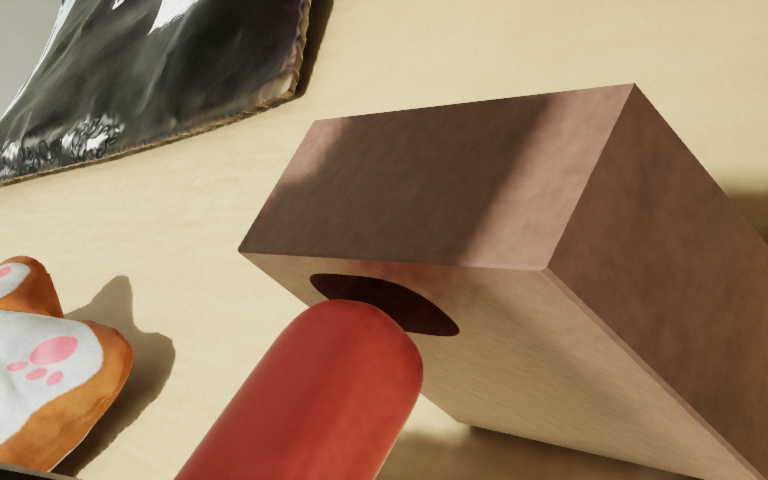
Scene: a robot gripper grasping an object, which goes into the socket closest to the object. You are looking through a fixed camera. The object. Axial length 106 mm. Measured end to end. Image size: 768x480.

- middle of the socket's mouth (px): (381, 304)
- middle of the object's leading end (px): (378, 316)
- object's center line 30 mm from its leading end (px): (293, 447)
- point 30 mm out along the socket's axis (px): (308, 440)
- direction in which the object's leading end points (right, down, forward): [0.52, -0.77, 0.36]
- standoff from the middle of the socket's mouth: 3 mm
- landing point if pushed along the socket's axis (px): (385, 303)
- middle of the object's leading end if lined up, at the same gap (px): (374, 317)
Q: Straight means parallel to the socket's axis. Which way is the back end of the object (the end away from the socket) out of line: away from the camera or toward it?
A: Toward it
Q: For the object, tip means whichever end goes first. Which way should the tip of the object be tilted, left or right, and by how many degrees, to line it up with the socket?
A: Left, 5 degrees
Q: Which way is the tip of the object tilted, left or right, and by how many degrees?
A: Right, 5 degrees
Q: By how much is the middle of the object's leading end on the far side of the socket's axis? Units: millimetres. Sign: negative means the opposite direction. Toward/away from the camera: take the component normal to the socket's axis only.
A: -2
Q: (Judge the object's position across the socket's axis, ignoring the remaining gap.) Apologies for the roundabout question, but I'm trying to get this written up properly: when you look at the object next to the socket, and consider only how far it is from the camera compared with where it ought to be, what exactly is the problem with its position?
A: It's too close to the camera
